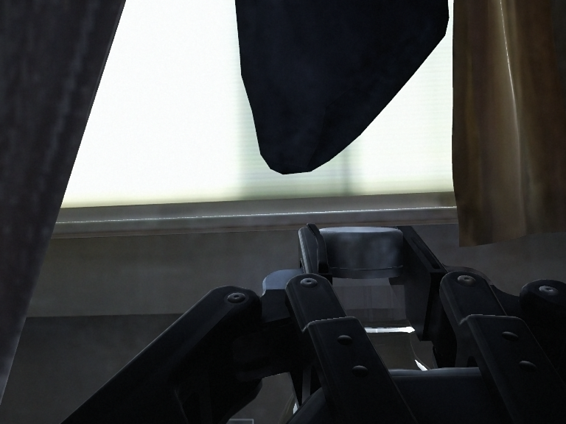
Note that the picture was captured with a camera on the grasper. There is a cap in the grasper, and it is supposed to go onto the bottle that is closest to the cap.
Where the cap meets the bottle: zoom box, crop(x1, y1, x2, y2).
crop(250, 170, 420, 340)
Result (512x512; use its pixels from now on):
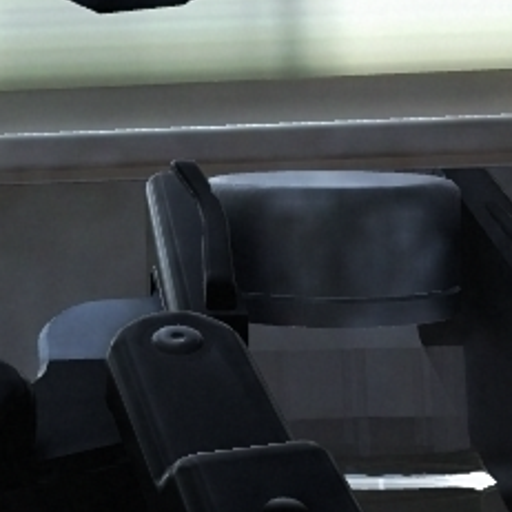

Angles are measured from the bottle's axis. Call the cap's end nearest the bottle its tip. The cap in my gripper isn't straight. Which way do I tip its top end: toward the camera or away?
Away from the camera.

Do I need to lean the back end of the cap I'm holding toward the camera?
No.

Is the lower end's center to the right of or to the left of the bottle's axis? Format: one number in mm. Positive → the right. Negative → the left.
-2

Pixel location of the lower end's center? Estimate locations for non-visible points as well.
x=327, y=307

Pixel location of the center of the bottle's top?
x=352, y=348

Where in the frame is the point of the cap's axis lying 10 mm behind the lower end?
x=327, y=216

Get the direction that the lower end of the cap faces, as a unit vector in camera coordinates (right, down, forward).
[0.01, 1.00, 0.03]

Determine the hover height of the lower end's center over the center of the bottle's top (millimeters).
4 mm

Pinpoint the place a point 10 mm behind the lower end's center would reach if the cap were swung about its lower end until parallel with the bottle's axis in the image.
x=323, y=216
